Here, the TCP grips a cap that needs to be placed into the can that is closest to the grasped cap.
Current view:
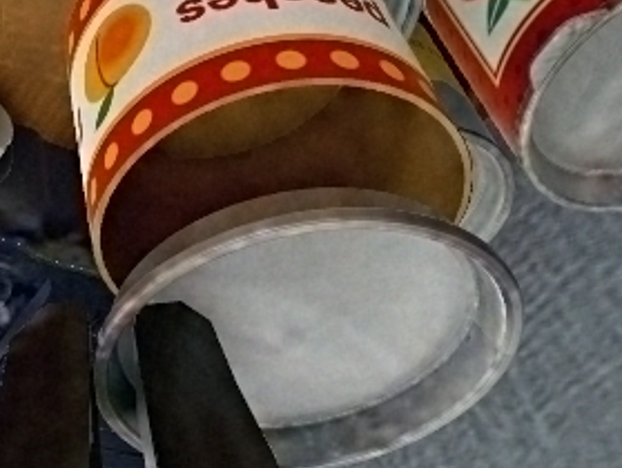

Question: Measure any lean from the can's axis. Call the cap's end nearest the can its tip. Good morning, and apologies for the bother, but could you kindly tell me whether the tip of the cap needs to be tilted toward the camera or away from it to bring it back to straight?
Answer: Toward

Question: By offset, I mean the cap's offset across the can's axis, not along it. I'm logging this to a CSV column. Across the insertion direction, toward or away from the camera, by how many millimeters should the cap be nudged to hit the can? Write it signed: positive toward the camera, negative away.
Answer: 3.2

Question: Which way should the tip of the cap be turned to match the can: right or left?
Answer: Left

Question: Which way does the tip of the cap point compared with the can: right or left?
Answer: Right

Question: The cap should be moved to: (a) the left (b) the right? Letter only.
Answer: b

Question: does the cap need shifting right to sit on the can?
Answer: yes

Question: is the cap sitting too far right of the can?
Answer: no
